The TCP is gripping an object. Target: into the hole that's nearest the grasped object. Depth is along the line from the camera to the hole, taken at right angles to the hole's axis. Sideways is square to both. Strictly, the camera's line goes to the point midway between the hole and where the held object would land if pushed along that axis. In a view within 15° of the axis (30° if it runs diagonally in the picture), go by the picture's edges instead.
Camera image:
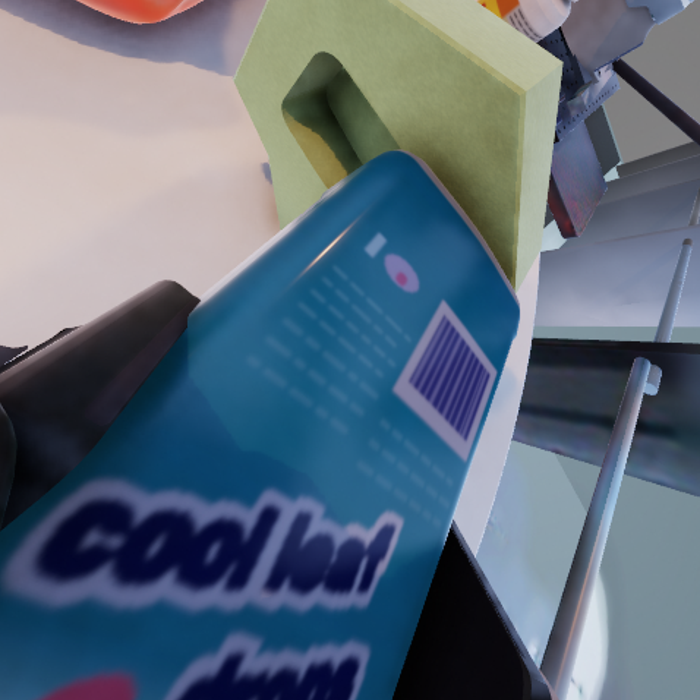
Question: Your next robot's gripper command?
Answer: Tilt the object's back end 6° toward the top of the picture and 3° to the far side, pivoting on its leading end. Shift the object 26.5 mm toward the top of the picture and 11.3 mm to the far side. Then guide it straight in.
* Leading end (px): [437, 244]
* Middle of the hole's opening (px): [367, 184]
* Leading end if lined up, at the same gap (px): [359, 190]
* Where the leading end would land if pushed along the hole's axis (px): [444, 237]
